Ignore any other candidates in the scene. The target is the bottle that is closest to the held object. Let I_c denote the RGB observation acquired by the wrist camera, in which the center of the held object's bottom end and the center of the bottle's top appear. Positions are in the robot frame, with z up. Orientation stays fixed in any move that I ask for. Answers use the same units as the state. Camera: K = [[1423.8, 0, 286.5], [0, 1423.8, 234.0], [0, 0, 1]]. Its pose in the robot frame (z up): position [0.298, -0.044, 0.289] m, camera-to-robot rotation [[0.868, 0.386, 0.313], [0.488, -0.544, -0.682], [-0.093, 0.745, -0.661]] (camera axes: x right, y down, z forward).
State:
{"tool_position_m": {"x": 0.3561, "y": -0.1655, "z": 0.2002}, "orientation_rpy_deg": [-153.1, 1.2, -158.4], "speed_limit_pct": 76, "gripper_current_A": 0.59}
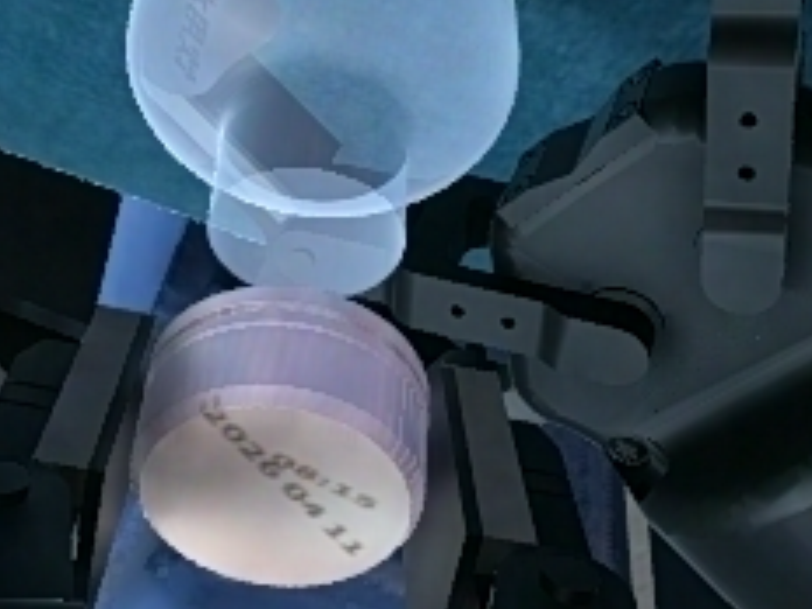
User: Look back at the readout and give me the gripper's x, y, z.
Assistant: {"x": 0.3561, "y": -0.1655, "z": 0.2002}
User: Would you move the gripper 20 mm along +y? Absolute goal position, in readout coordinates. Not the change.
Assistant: {"x": 0.3561, "y": -0.1455, "z": 0.2002}
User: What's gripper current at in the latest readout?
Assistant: 0.59 A
